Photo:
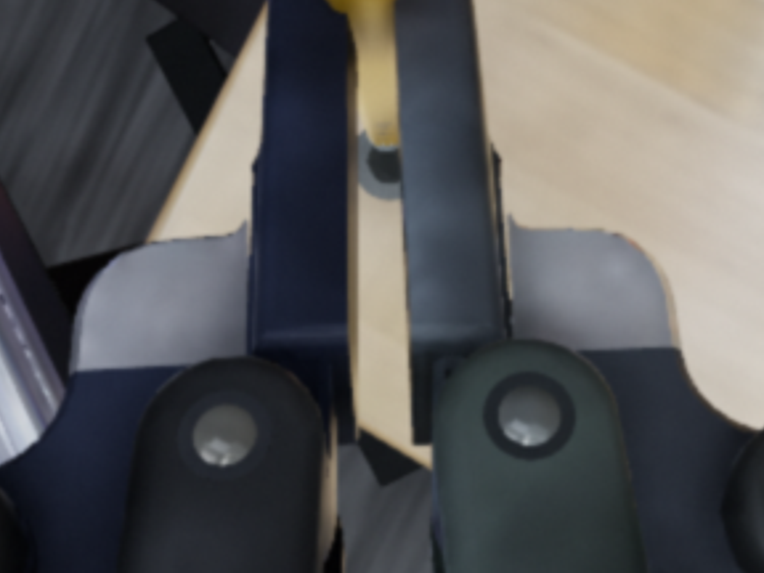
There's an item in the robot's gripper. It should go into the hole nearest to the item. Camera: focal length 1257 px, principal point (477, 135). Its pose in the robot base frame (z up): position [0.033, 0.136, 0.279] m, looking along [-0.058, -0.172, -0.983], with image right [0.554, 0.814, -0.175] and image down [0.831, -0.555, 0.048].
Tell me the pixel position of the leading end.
(387, 132)
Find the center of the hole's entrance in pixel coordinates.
(389, 160)
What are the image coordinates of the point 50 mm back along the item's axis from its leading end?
(382, 104)
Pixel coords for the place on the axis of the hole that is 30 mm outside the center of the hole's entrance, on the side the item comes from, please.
(348, 172)
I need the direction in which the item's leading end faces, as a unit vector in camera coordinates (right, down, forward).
[-0.06, 0.09, 0.99]
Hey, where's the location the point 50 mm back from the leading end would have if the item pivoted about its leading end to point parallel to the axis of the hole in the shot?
(309, 146)
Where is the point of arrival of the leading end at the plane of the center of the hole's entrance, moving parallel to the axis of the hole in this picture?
(394, 130)
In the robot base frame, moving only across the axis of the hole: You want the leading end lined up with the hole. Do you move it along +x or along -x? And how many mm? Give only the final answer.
+x, 4 mm
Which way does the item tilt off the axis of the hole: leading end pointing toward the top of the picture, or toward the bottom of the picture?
down
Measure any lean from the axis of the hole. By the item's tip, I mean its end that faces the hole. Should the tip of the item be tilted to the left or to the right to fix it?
The tip should be tilted to the right.
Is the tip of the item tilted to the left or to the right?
The tip is tilted to the left.
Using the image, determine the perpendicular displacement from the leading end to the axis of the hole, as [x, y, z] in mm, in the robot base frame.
[4.4, -4.3, 0.0]
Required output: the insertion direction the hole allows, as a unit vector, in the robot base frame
[0.00, 0.00, -1.00]
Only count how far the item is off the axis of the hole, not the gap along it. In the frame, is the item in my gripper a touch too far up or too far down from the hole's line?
up
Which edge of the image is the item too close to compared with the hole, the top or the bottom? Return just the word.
top
